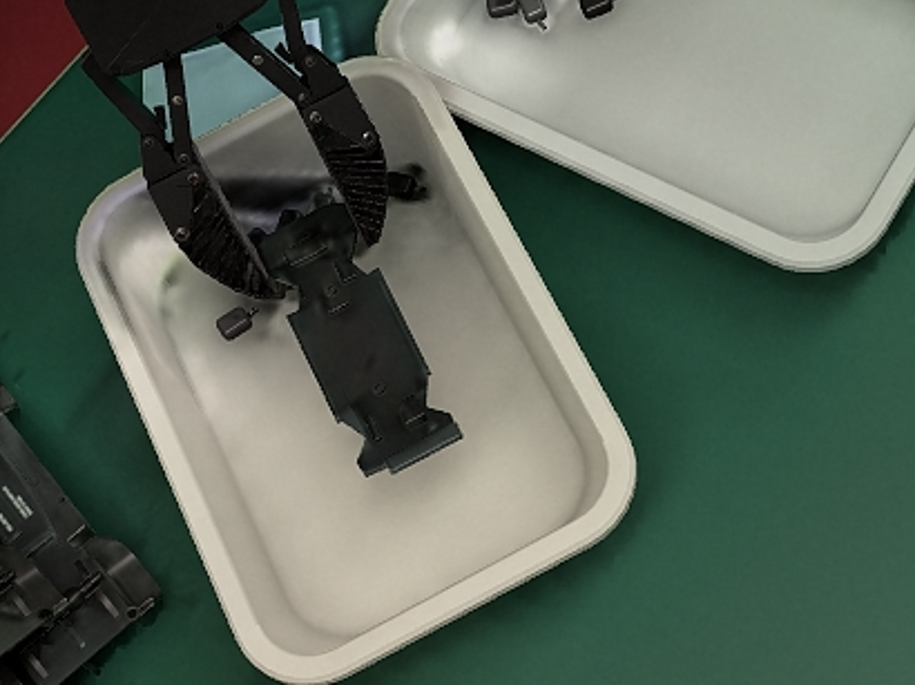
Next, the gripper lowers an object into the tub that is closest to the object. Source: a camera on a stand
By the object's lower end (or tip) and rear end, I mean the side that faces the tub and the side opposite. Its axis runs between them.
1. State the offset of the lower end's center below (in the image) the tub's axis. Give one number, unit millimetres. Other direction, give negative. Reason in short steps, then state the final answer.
Lower end at [355, 339], tub at [339, 346]
Gap along the axis ≈ 8.9 mm
Pushed straight in, it lands at [361, 347]
Its miss has a component of 2.5 px down in the image
Scale that way ≈ 2.09 px/mm
Offset = 2.5 / 2.09 = 1.2 mm
=> 1.2

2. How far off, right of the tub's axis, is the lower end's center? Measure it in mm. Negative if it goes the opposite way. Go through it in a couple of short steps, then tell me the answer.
Lower end at [355, 339], tub at [339, 346]
Gap along the axis ≈ 8.9 mm
Pushed straight in, it lands at [361, 347]
Its miss has a component of 22.0 px right
Scale that way ≈ 2.2 px/mm
Offset = 22.0 / 2.2 = 10.0 mm
=> 10.0

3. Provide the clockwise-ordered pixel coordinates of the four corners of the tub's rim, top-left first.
[79, 217], [391, 53], [631, 491], [279, 680]

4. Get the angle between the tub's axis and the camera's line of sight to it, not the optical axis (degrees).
28

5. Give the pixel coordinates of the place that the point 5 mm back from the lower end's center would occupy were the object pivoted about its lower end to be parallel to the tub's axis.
[352, 334]
